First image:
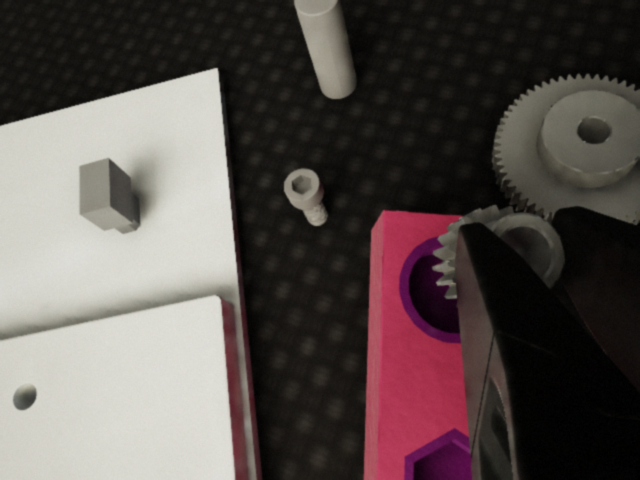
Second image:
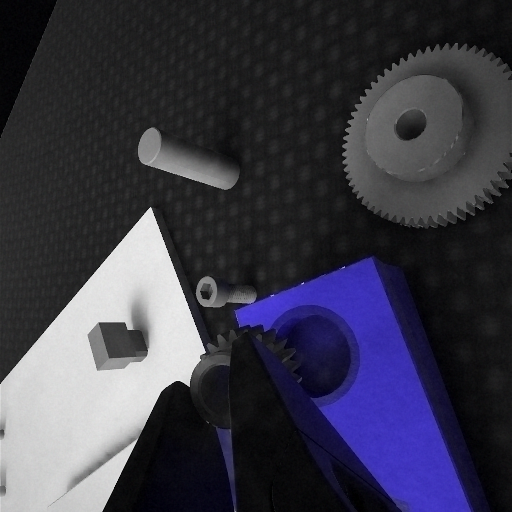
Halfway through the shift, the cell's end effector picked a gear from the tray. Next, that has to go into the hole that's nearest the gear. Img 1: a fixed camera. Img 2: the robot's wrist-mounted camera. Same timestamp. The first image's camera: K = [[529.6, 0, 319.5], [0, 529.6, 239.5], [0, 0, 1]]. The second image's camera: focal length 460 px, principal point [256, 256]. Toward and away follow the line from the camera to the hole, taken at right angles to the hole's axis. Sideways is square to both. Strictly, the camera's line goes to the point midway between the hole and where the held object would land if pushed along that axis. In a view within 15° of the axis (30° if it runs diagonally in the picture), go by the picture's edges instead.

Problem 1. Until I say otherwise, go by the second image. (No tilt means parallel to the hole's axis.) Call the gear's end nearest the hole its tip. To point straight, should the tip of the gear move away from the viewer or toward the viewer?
toward

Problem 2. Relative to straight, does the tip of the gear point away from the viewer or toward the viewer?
away

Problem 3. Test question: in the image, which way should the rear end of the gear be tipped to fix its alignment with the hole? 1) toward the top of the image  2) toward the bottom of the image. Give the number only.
1

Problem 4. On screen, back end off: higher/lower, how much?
Lower, 7°

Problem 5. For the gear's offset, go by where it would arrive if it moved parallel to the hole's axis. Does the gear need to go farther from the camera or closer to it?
Closer to the camera, by 3.8 mm.
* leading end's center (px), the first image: [481, 264]
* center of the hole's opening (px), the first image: [453, 287]
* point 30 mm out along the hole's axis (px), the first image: [494, 265]
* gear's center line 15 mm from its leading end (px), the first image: [512, 257]
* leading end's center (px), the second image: [257, 370]
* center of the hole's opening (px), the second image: [309, 355]
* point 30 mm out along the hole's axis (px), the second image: [273, 363]
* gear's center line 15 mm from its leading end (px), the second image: [233, 384]
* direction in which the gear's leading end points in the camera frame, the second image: [0.34, 0.03, 0.94]
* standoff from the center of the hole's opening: 32.0 mm
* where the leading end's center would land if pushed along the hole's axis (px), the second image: [298, 360]
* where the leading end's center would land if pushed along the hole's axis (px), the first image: [439, 288]
